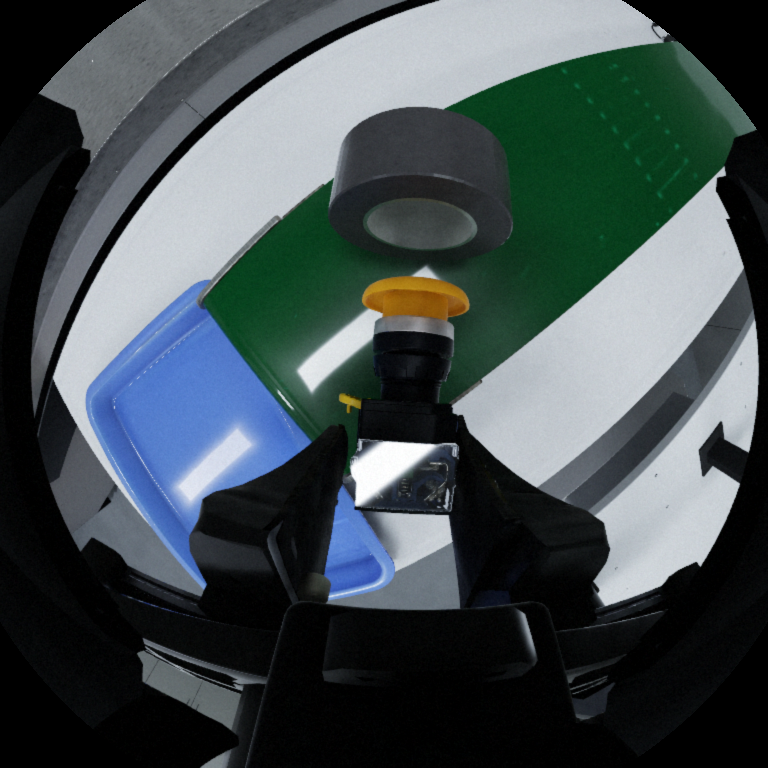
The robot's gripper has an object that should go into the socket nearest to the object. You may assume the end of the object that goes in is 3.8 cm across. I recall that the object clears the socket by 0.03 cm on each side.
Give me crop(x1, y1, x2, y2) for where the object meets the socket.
crop(170, 210, 590, 630)
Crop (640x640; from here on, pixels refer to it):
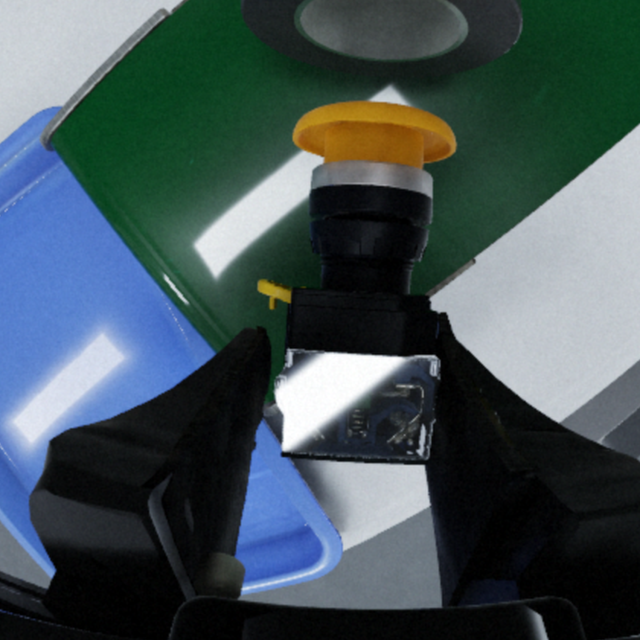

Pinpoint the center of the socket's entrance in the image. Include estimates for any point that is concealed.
(380, 27)

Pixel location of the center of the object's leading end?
(375, 123)

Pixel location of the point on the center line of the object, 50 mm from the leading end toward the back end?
(361, 338)

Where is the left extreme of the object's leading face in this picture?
(300, 120)

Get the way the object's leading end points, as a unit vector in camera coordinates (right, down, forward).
[0.07, -1.00, 0.03]

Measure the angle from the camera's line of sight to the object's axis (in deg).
71°

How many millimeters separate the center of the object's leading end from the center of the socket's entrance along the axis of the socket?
23.8 mm

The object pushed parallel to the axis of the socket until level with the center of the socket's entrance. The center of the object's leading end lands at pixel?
(380, 34)

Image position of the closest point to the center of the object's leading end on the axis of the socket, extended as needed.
(375, 119)

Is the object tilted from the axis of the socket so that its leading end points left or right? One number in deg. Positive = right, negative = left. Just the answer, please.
-1

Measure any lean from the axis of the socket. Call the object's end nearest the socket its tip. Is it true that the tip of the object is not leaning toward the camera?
Yes

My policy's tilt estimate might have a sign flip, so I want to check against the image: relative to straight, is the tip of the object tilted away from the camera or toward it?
The tip is tilted away from the camera.

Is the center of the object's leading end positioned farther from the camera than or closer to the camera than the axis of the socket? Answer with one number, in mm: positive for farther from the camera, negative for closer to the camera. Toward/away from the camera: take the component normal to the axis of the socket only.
3.6

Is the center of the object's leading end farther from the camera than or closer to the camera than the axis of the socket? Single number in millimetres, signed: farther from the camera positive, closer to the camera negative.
3.6
